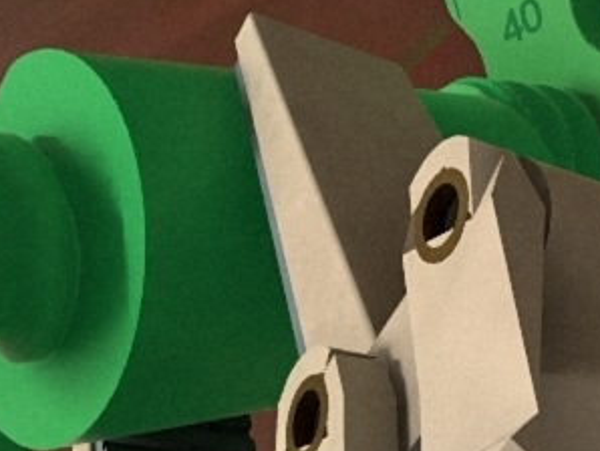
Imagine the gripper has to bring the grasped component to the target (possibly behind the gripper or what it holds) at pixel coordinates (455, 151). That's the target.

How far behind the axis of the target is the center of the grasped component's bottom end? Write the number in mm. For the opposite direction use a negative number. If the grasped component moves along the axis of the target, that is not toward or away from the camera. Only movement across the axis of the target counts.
-4
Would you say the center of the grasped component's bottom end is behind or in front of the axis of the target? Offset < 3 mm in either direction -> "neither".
in front
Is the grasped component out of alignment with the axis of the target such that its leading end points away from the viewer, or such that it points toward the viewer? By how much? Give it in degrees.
1.0° away
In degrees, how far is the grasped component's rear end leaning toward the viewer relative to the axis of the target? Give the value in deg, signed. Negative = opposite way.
1.0
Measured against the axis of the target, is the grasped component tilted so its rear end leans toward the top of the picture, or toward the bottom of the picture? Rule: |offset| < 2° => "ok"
ok
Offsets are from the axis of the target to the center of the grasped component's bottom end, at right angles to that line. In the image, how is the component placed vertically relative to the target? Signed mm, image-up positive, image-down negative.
-12 mm
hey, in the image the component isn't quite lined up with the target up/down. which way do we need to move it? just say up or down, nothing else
up
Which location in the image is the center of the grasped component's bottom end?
(459, 231)
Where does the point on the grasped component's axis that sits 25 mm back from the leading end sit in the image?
(335, 236)
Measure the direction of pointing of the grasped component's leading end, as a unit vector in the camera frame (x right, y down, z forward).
[0.64, 0.05, 0.76]
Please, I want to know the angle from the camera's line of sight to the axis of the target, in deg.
43.4
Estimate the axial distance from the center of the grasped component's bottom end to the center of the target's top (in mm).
3
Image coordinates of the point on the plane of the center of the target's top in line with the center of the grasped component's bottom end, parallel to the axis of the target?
(472, 231)
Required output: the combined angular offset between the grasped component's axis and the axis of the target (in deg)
1.1
